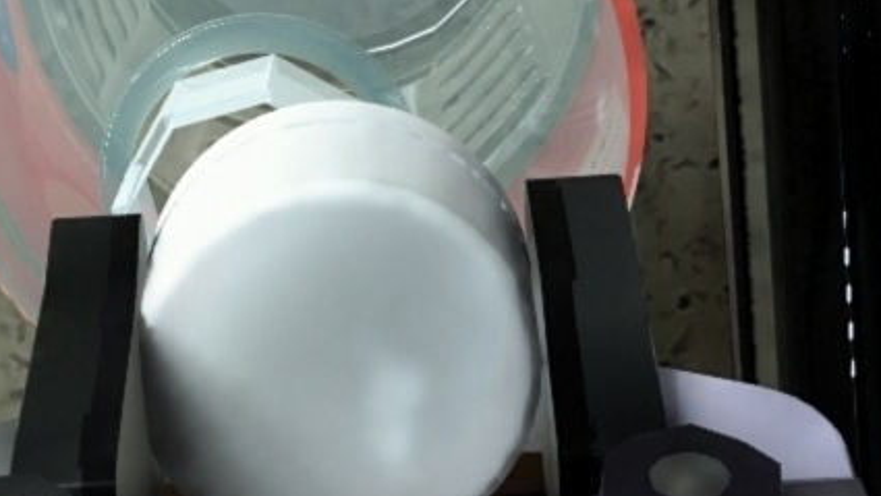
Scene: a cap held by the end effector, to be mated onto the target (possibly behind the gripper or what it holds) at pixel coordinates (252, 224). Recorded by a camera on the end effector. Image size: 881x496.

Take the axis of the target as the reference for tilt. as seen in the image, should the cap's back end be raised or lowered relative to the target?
it should be raised.
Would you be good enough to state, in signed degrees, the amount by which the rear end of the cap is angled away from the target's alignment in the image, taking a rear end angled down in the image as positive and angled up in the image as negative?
+4°
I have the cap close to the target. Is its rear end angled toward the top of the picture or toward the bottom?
Bottom
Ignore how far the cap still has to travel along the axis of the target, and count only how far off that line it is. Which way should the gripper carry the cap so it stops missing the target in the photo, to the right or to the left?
It should carry it to the left.
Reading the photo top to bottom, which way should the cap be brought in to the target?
Toward the bottom
